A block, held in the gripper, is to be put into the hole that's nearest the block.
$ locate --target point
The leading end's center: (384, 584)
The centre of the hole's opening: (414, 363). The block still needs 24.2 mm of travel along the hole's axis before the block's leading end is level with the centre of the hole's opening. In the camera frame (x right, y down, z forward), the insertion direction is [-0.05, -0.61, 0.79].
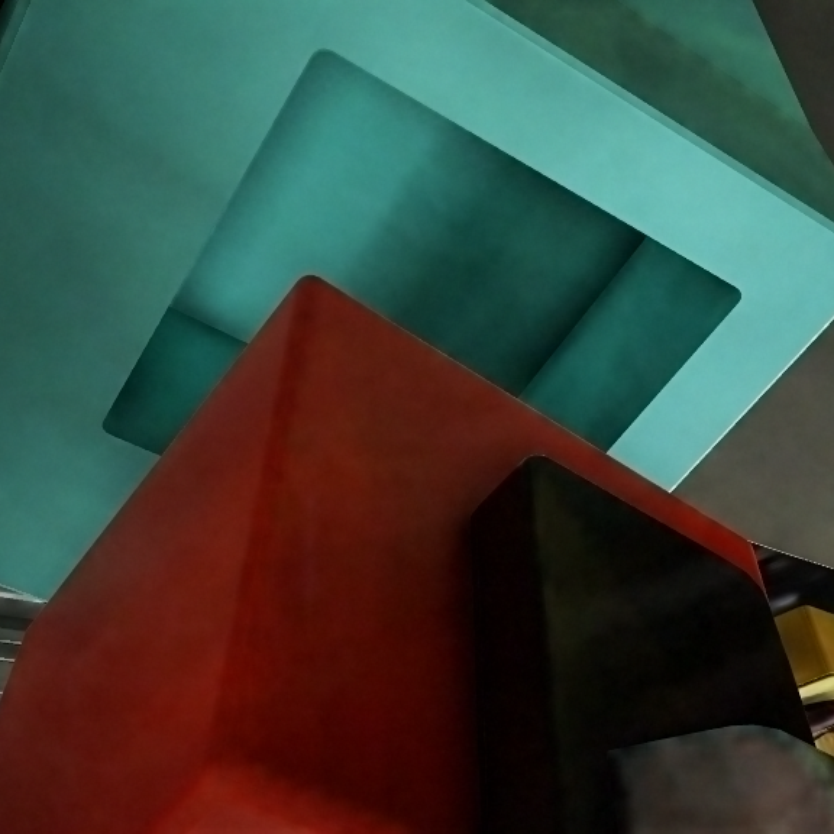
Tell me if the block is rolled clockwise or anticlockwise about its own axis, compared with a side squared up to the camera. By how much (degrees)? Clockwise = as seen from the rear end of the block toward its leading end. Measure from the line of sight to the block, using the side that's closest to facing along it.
clockwise, 33°
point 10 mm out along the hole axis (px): (414, 423)
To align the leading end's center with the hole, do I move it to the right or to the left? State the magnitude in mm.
right, 2.4 mm
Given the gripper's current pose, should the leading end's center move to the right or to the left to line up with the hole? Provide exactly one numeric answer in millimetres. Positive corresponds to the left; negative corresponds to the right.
-2.4
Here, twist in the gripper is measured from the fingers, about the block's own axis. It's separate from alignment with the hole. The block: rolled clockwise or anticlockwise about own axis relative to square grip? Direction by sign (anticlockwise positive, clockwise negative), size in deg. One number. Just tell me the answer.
0
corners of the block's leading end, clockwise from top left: (307, 262), (756, 540), (438, 806), (23, 628)
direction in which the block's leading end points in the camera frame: [-0.04, -0.60, 0.80]
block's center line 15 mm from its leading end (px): (377, 720)
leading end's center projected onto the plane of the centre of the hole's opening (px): (389, 418)
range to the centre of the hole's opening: 12.3 cm
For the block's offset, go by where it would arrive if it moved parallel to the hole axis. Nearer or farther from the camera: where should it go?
nearer
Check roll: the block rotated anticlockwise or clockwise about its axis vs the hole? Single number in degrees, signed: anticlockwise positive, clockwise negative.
-5
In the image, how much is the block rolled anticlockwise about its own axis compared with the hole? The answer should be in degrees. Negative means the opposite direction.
-5
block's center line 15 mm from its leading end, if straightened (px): (380, 721)
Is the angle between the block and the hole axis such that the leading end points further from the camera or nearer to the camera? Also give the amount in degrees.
0°
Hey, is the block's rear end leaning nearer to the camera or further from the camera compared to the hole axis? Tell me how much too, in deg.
0°
